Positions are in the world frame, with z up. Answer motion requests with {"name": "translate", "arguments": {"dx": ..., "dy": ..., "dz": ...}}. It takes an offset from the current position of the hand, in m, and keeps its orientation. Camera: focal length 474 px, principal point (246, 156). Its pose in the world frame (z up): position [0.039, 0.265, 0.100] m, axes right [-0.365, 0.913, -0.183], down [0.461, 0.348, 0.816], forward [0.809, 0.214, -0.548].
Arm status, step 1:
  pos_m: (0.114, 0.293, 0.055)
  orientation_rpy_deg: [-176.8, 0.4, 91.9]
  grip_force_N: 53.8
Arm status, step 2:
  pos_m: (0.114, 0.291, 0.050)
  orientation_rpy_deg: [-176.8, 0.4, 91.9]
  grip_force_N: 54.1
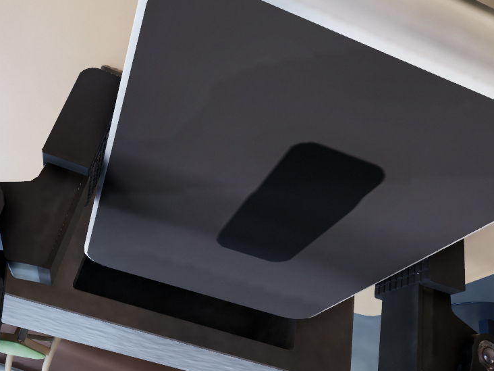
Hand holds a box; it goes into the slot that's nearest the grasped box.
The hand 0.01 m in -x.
{"name": "translate", "arguments": {"dx": -0.010, "dy": 0.000, "dz": 0.000}}
